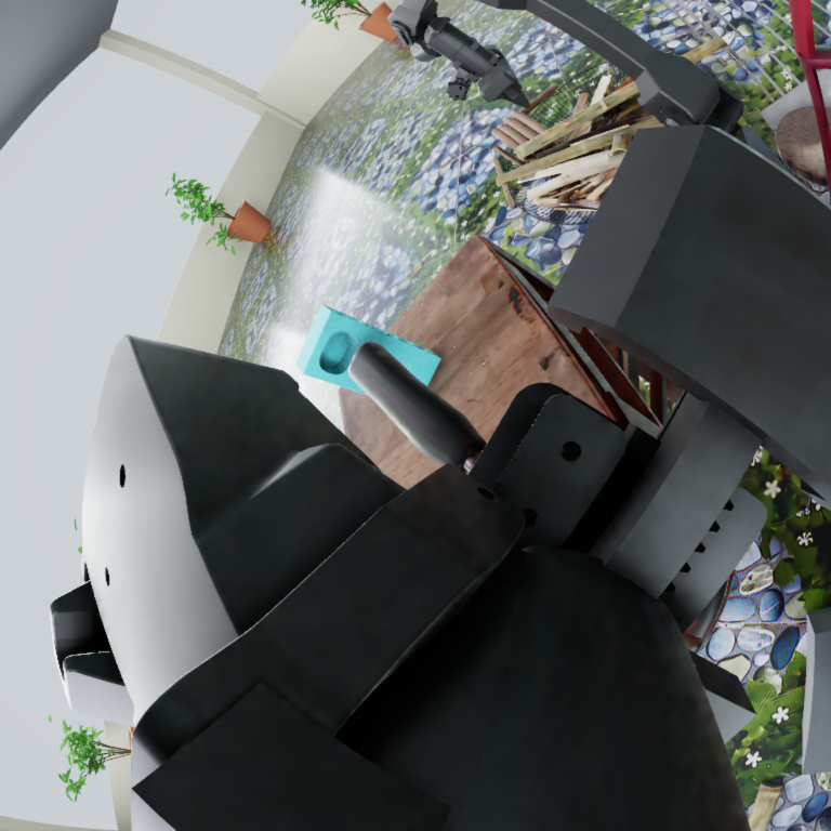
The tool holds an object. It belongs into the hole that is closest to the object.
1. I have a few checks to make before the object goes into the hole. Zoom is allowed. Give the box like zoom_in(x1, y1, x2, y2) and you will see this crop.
zoom_in(250, 270, 430, 450)
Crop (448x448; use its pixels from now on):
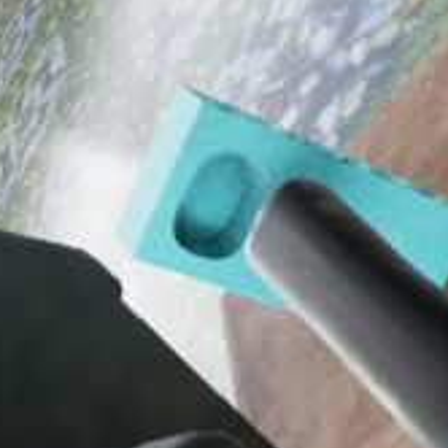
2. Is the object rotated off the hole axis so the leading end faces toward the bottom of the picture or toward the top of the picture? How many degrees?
1.2° up
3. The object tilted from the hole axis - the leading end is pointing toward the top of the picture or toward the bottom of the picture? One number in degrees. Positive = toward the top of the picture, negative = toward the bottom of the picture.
1.2
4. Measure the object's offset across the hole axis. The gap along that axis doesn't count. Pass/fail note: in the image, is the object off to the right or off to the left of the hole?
Off to the right
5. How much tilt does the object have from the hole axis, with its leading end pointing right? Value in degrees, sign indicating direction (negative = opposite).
1.2
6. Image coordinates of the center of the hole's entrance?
[221, 206]
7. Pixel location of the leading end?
[288, 225]
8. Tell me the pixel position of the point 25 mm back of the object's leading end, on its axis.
[324, 260]
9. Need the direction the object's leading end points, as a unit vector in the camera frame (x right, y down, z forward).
[-0.46, -0.45, 0.77]
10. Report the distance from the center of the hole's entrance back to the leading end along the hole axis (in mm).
19.9
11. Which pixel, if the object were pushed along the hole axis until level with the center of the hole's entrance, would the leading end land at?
[261, 203]
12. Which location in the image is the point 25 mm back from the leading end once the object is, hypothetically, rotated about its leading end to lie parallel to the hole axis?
[326, 257]
